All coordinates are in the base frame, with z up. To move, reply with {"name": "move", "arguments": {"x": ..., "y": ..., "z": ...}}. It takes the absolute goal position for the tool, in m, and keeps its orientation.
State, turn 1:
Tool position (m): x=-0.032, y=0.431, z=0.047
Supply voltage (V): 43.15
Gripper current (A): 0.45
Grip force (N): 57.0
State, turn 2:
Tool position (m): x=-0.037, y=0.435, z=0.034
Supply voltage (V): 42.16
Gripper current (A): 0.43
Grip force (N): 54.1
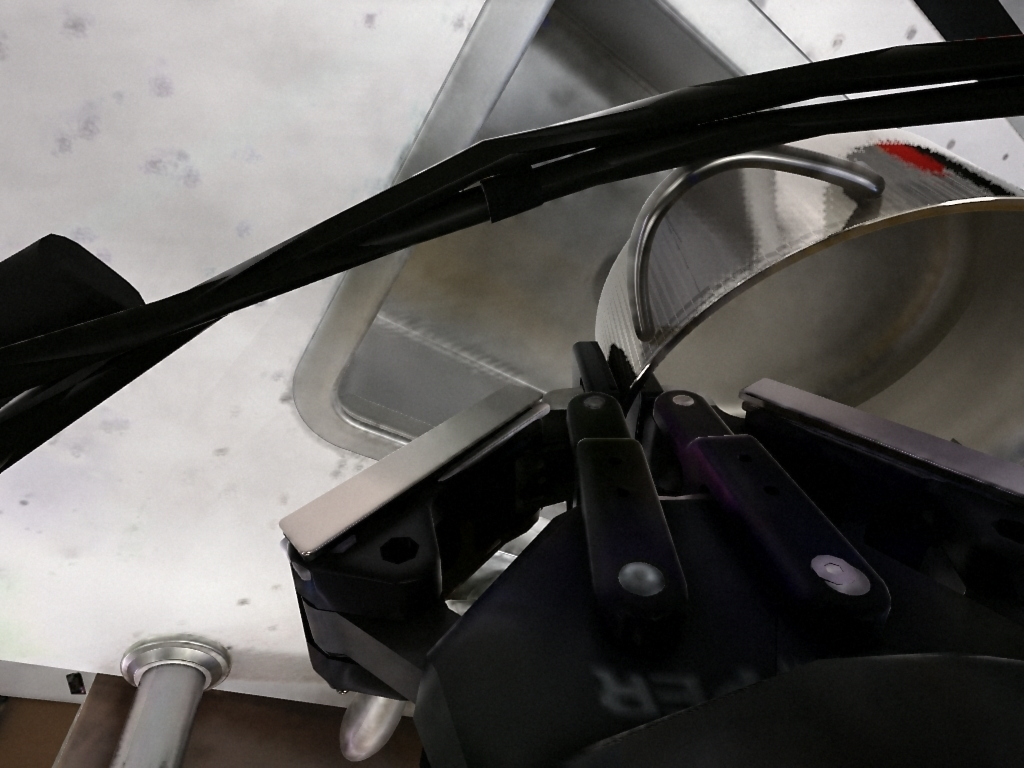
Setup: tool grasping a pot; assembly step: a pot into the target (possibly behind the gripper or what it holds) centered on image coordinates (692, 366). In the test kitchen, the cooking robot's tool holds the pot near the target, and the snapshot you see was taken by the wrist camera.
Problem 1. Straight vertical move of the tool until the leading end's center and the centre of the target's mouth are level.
{"name": "move", "arguments": {"x": -0.037, "y": 0.435, "z": 0.024}}

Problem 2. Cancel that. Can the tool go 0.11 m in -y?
{"name": "move", "arguments": {"x": -0.037, "y": 0.325, "z": 0.034}}

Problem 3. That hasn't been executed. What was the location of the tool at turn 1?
x=-0.032, y=0.431, z=0.047
